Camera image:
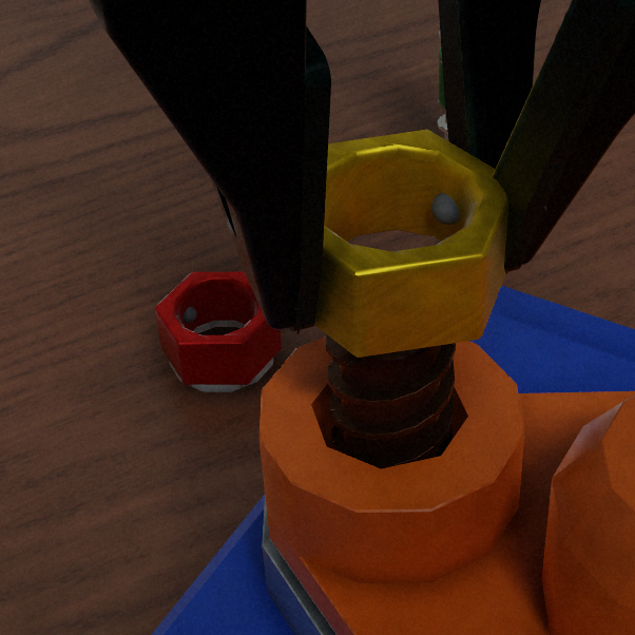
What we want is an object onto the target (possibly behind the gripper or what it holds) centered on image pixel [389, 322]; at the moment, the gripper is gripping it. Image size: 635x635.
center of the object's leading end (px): [393, 282]
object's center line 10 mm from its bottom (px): [394, 229]

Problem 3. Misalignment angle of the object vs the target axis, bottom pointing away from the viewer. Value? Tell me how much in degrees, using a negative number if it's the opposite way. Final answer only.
+1
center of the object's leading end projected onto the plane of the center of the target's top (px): [394, 345]

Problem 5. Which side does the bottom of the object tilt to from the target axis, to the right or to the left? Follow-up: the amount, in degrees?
1° left
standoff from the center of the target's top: 13 mm

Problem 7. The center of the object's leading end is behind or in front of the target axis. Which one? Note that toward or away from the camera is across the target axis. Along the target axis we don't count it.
in front

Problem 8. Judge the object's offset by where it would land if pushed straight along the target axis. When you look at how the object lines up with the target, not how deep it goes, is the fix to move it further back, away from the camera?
Yes
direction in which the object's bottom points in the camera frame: [0.10, 0.75, 0.66]
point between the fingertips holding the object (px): [387, 269]
